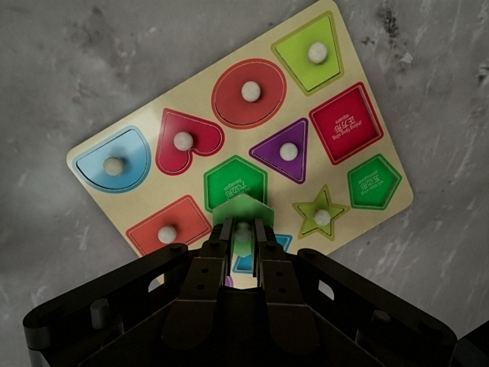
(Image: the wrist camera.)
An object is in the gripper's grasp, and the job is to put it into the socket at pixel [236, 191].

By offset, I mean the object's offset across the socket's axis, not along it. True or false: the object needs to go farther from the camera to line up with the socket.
False
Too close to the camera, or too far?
Too far.
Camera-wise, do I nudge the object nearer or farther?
nearer
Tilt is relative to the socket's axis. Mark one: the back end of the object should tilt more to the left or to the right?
right
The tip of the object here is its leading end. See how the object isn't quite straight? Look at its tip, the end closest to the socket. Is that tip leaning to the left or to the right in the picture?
Right
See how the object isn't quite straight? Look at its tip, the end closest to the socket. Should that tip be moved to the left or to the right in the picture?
Left
